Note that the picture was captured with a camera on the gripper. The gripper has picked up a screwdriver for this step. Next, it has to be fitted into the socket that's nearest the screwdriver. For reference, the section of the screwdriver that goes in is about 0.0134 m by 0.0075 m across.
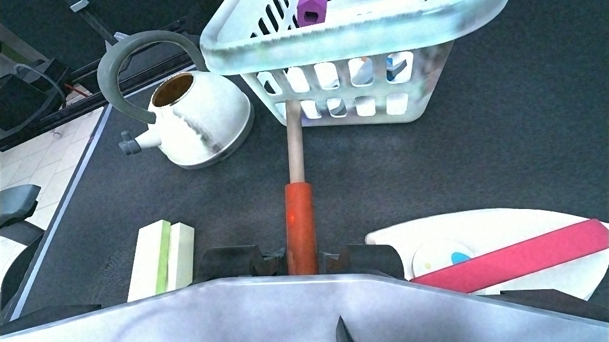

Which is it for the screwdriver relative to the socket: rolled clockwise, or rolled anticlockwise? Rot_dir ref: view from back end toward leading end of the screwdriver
clockwise

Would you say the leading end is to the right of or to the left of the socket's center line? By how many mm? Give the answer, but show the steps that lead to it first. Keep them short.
Leading end at (292, 101), socket at (310, 17)
Gap along the axis ≈ 134.7 mm
Pushed straight in, it lands at (311, 17)
Its miss has a component of 0.3 px to the right
Scale that way ≈ 0.87 px/mm
Offset = 0.3 / 0.87 = 0.3 mm
=> 0.3 mm right

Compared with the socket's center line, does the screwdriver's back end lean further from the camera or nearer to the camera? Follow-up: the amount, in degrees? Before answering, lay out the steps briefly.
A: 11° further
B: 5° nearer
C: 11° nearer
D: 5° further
Leading end at (292, 101)
50 mm back along its center line: (295, 152)
If it were straight, that would be at (282, 148)
The difference has a component of 3.0 px further from the camera
At about 0.7 px/mm, that's 3.0 / 0.7 = 4.3 mm
Its back end leans asin(4.3 / 50) = 5° that way, so its leading end points nearer to the camera
=> D
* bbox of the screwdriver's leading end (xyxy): [285, 99, 300, 103]
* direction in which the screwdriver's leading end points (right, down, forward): [-0.07, -0.93, 0.36]
